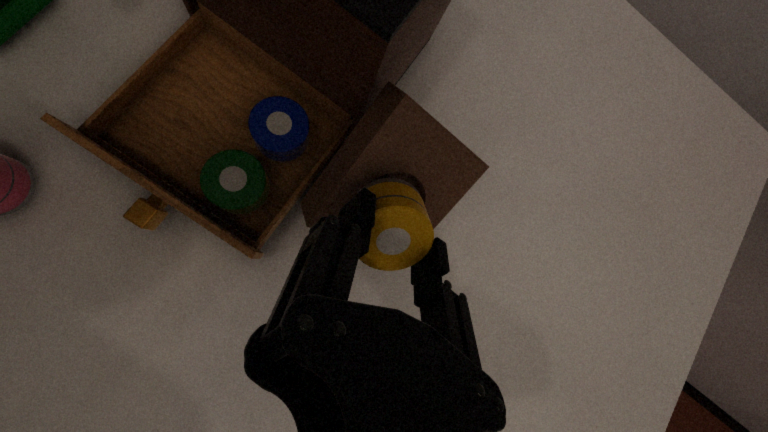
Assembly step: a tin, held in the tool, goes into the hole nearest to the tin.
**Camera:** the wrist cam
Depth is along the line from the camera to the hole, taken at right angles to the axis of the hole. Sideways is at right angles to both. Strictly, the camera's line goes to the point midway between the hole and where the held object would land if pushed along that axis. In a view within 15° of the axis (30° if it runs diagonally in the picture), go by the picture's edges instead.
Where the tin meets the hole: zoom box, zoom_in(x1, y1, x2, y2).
zoom_in(310, 120, 470, 280)
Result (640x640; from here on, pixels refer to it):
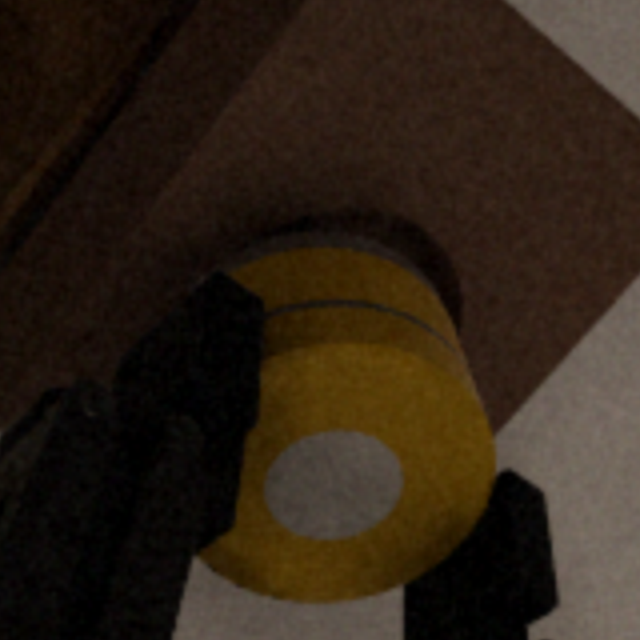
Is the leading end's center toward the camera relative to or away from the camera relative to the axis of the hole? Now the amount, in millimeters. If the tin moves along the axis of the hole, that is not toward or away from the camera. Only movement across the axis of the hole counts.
toward, 11 mm
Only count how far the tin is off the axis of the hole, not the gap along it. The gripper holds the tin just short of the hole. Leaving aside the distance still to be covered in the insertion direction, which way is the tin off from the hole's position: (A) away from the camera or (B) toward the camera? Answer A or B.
B
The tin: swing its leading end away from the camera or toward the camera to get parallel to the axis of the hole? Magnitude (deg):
toward, 8°
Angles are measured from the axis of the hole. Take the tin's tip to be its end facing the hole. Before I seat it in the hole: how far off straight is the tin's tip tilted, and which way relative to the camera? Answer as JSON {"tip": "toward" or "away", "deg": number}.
{"tip": "away", "deg": 8}
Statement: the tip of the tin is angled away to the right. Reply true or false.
true
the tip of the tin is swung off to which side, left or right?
right
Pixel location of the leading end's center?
(309, 357)
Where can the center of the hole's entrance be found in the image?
(323, 345)
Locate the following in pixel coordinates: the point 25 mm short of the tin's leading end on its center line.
(331, 475)
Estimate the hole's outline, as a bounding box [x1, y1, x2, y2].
[176, 208, 462, 466]
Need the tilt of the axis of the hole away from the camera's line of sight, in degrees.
40°
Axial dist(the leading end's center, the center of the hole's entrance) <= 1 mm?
no
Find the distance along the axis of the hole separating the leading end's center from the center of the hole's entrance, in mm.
13 mm
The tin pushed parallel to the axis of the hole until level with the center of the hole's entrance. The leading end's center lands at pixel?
(276, 306)
